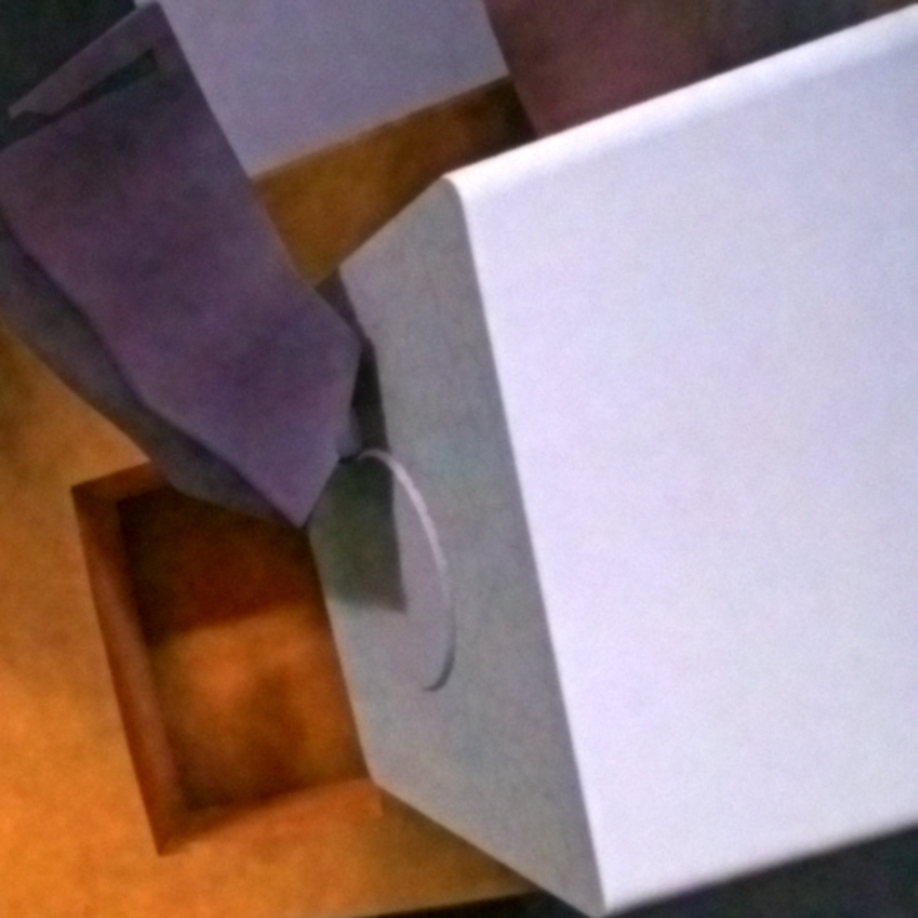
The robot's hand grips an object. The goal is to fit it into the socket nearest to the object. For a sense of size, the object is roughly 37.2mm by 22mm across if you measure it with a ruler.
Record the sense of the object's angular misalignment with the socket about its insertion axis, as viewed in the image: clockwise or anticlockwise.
anticlockwise

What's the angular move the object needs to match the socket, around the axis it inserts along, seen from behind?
3.0 degrees clockwise

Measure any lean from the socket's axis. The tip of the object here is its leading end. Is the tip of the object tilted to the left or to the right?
The tip is tilted to the left.

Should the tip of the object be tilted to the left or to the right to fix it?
The tip should be tilted to the right.

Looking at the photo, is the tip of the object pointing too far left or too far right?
It's pointing too far left.

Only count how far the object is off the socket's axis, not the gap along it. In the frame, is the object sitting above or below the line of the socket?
Above

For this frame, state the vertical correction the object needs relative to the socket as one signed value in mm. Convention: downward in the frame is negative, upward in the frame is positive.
-10.8 mm

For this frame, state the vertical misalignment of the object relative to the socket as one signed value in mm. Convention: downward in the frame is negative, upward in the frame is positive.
+10.8 mm

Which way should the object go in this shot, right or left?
It should go left.

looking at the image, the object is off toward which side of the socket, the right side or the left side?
the right side

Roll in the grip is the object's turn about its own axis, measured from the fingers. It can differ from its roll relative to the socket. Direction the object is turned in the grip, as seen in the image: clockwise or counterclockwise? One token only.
clockwise

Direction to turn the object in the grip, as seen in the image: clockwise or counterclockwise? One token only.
counterclockwise

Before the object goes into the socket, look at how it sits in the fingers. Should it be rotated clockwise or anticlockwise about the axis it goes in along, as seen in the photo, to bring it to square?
It should be rotated anticlockwise.
